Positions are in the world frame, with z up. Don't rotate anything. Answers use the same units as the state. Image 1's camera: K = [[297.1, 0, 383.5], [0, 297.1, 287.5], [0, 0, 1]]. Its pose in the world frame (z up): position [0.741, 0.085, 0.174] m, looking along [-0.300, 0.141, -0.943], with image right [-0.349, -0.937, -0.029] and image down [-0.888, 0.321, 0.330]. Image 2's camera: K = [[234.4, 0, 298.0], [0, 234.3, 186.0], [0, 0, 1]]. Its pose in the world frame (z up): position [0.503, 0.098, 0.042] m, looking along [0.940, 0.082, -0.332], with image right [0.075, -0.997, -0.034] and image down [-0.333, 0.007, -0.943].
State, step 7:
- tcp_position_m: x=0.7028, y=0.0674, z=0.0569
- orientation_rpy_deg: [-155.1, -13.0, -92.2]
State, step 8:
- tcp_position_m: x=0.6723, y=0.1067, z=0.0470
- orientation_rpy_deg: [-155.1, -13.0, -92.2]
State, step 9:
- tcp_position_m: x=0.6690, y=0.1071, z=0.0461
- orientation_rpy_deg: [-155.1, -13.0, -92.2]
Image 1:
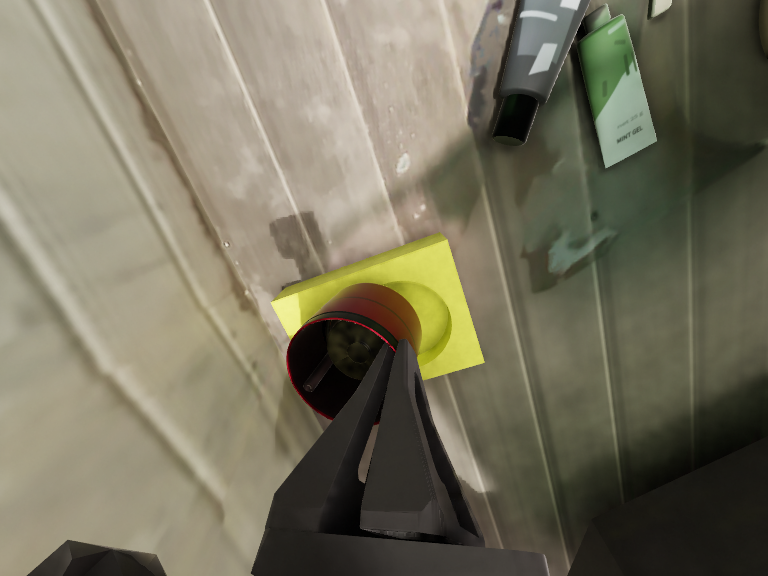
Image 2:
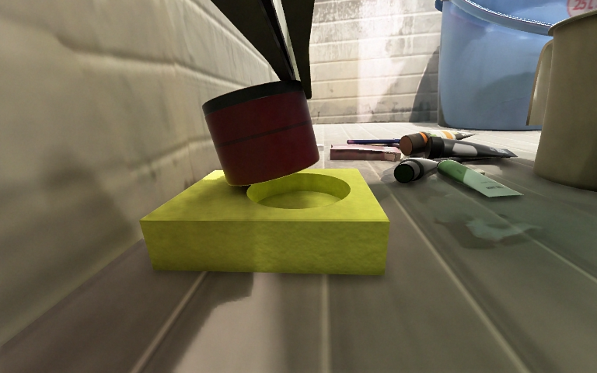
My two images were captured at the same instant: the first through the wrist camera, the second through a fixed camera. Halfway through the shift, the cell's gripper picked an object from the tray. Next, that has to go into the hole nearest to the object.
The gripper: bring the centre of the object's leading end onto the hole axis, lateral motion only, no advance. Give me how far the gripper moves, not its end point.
x=-0.0102, y=-0.0175, z=0.0000
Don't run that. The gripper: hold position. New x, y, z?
x=0.6690, y=0.1071, z=0.0461
